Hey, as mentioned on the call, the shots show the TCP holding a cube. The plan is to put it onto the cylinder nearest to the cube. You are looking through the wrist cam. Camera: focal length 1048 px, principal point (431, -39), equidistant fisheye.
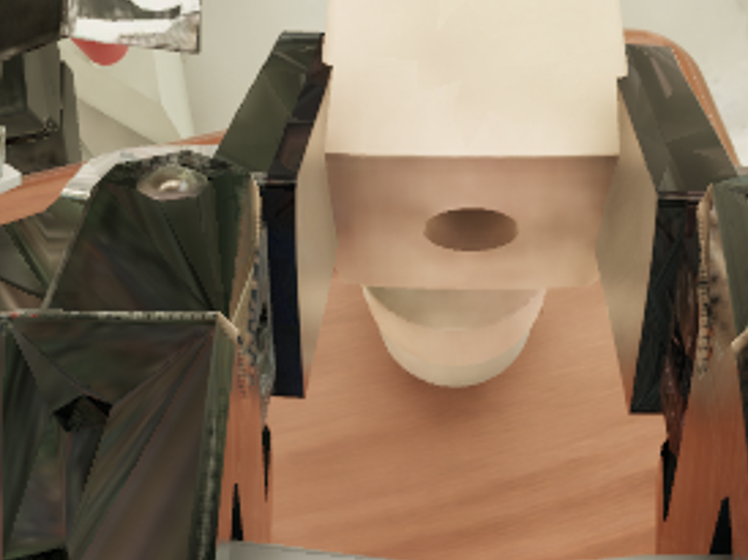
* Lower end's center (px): (468, 185)
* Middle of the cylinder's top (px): (453, 224)
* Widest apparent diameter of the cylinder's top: 217 px
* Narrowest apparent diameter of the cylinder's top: 204 px
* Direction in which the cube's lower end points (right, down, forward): [0.01, 0.67, 0.75]
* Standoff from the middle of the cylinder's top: 14.4 mm
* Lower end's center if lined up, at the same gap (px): (451, 187)
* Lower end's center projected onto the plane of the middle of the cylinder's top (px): (468, 222)
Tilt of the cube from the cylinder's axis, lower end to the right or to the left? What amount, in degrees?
1.4° left
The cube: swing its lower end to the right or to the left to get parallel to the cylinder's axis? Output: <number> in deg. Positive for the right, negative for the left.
1.4
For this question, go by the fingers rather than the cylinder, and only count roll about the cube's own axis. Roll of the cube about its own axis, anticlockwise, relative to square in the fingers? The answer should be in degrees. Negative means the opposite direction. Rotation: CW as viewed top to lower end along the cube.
1.3
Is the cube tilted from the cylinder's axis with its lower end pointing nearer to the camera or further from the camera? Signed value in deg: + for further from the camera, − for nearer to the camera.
-9.2
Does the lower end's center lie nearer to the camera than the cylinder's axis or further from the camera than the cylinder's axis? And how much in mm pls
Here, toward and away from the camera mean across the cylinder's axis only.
0.2 mm further
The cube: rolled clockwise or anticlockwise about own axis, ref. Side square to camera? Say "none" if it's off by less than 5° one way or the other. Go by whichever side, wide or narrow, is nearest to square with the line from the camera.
none
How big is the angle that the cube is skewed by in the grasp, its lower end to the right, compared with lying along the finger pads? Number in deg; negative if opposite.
0.4
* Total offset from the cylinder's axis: 2.1 mm
